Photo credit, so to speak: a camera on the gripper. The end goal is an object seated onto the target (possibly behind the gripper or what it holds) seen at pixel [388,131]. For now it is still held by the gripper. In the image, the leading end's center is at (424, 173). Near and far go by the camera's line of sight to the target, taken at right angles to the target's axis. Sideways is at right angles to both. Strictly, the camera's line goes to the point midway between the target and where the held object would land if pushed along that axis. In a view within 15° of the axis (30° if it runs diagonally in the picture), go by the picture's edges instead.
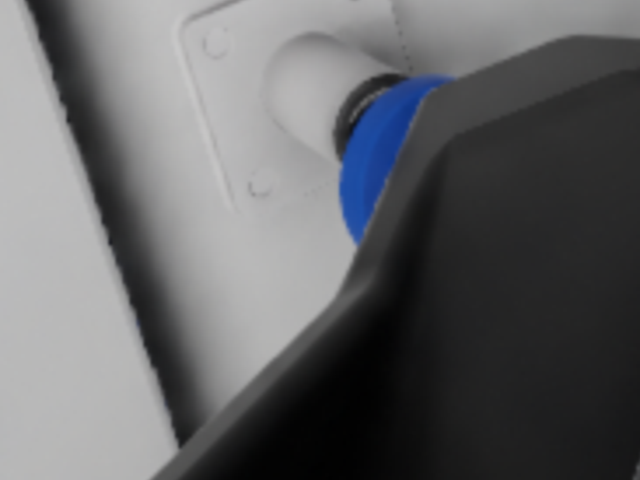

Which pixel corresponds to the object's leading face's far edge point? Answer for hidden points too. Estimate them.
(494, 217)

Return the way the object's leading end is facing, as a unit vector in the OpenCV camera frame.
[-0.55, -0.04, 0.83]

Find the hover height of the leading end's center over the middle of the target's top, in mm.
4.2 mm

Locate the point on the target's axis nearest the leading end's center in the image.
(413, 146)

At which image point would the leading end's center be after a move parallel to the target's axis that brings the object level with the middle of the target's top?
(399, 158)

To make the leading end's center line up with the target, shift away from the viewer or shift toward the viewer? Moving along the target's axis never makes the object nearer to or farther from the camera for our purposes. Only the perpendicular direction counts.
Toward

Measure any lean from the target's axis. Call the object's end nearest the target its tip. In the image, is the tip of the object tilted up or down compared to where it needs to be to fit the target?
down

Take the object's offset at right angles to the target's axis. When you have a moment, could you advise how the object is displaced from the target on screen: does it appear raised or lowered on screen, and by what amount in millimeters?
Lowered, 1.2 mm
